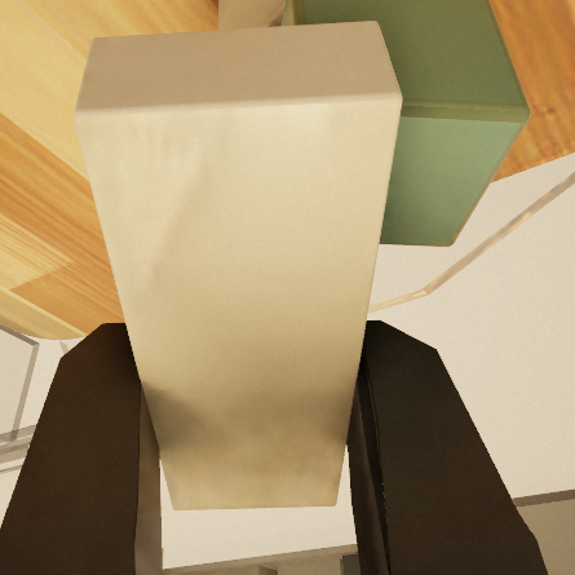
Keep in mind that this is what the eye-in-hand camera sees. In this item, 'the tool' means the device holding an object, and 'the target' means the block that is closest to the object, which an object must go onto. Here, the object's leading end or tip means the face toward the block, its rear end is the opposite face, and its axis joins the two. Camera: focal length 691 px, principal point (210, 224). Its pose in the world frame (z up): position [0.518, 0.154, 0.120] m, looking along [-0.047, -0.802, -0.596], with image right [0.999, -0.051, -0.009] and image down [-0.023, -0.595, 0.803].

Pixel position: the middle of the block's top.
(389, 186)

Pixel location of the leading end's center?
(245, 297)

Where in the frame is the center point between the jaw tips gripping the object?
(247, 358)

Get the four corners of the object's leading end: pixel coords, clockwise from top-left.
(90, 33), (378, 17), (327, 437), (176, 441)

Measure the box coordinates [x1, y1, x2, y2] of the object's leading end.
[90, 17, 378, 441]

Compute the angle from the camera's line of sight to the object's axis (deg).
51.8°

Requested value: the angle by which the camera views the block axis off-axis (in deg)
51.6°

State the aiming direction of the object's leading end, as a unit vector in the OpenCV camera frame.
[0.00, -0.72, 0.70]

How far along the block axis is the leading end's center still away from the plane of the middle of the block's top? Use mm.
8.9 mm

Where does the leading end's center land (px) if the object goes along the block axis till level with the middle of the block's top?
(243, 247)

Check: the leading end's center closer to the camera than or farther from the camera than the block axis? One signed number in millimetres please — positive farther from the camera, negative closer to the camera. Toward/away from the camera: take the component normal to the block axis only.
11.6

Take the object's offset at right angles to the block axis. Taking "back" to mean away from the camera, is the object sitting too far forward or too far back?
too far back

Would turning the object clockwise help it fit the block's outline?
Yes.

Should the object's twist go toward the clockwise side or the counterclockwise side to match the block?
clockwise

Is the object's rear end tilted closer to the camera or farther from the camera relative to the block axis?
Closer

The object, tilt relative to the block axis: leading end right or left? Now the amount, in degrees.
Left, 1.9°

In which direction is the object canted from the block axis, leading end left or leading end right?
Left

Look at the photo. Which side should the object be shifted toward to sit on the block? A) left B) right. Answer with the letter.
B

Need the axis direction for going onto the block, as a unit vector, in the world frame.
[0.00, 0.00, -1.00]

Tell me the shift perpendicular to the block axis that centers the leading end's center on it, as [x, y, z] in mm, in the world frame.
[20.3, 14.2, 0.0]

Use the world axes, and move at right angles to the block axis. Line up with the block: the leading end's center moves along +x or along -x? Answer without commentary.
+x

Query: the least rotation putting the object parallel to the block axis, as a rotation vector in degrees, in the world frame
[8, -1, 0]

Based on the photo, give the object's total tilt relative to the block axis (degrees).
7.6°
